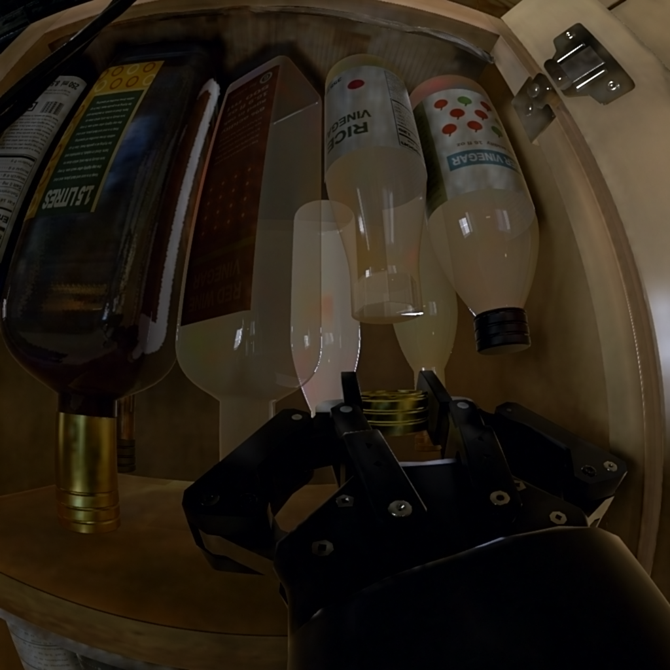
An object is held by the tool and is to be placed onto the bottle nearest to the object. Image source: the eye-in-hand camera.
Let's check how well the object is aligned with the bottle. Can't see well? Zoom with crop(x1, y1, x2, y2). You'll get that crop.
crop(250, 280, 470, 500)
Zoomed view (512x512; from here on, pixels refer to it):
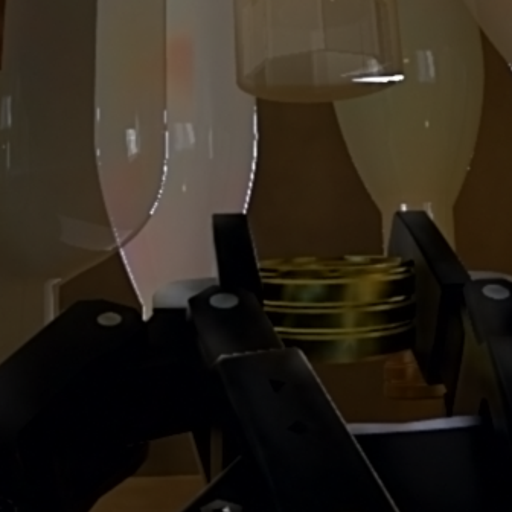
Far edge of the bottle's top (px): (321, 102)
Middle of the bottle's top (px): (320, 79)
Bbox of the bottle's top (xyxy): [235, 50, 403, 102]
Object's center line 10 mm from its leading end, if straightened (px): (331, 311)
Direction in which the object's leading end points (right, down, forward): [-0.02, -0.99, 0.11]
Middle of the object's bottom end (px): (330, 261)
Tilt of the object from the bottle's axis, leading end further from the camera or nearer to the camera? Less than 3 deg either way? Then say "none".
Nearer
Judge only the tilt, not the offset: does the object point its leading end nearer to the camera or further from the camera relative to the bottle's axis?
Nearer
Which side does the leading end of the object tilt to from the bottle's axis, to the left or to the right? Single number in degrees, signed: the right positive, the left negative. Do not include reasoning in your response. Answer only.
1
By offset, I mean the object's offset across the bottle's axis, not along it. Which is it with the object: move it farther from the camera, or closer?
Move it closer to the camera, 14.8 mm.
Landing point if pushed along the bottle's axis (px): (322, 100)
